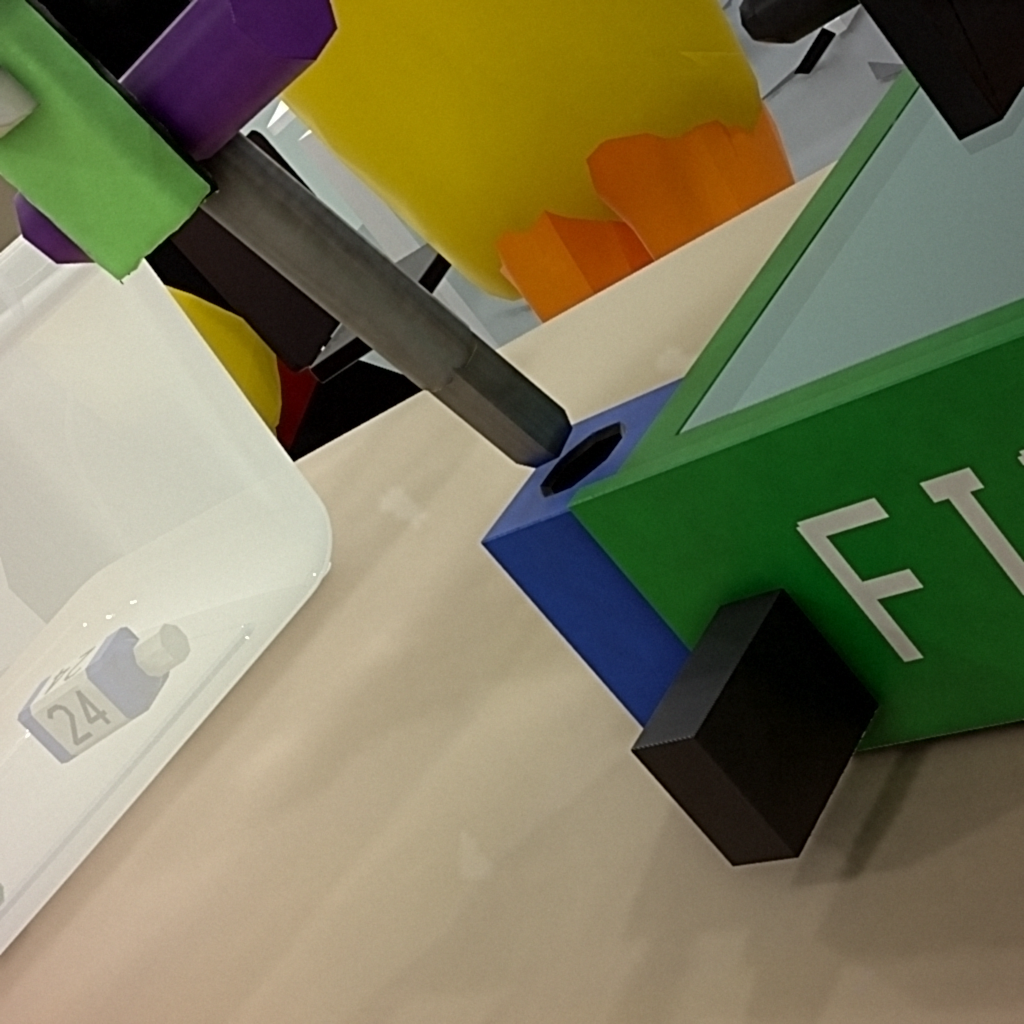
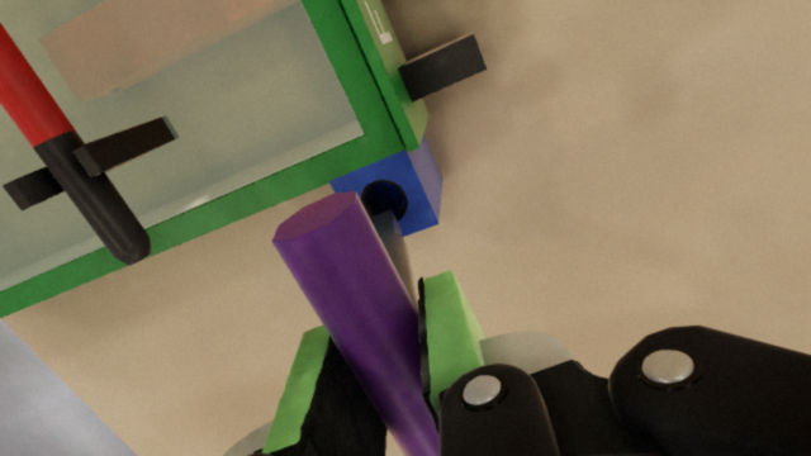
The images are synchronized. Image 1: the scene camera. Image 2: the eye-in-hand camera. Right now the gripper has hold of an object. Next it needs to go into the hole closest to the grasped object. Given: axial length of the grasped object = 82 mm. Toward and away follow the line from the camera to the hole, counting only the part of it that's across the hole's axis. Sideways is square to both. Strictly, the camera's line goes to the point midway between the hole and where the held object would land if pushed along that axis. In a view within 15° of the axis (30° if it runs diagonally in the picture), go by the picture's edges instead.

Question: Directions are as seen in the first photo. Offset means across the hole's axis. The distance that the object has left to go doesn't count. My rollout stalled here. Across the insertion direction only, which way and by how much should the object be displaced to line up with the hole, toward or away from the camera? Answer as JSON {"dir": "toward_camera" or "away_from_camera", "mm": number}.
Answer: {"dir": "toward_camera", "mm": 5.2}
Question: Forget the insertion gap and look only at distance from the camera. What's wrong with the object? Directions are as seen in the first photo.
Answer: Too far from the camera.
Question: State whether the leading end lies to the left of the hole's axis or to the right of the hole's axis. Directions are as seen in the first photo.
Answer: Left
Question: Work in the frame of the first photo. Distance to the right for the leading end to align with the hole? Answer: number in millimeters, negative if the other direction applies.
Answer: 2.1
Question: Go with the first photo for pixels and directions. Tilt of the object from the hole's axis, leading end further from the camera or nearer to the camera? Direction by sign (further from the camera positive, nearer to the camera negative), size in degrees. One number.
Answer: 4
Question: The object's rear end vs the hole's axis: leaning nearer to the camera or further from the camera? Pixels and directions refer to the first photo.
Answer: Nearer
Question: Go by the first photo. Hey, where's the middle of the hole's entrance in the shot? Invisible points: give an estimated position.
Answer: [582, 459]
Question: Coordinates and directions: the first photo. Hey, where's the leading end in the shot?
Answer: [555, 448]
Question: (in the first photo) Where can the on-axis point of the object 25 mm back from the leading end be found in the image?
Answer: [430, 344]
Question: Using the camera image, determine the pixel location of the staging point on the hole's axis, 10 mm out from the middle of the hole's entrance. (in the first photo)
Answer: [540, 408]
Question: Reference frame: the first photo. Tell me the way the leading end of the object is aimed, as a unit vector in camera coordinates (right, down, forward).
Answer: [0.73, 0.59, 0.34]
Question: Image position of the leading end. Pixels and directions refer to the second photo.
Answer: [384, 221]
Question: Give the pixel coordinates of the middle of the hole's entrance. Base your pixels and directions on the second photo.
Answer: [383, 202]
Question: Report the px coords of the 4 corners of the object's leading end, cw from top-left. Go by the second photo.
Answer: [370, 216], [390, 207], [398, 225], [379, 233]
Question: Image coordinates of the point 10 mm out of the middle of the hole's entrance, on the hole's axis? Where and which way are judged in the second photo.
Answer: [379, 214]
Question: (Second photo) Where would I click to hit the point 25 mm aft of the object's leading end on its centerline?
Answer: [387, 253]
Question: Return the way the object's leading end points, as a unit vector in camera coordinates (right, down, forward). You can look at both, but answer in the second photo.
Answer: [-0.07, -0.38, 0.92]
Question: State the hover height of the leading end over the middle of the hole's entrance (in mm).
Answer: 2.5
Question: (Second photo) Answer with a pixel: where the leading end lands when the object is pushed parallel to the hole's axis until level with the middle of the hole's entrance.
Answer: [385, 218]
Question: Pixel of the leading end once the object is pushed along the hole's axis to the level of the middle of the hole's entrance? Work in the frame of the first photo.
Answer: [565, 461]
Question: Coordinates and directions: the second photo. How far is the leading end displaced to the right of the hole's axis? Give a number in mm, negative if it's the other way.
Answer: 2.5
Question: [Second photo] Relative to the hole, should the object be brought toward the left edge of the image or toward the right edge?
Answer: It should be brought toward the left edge.
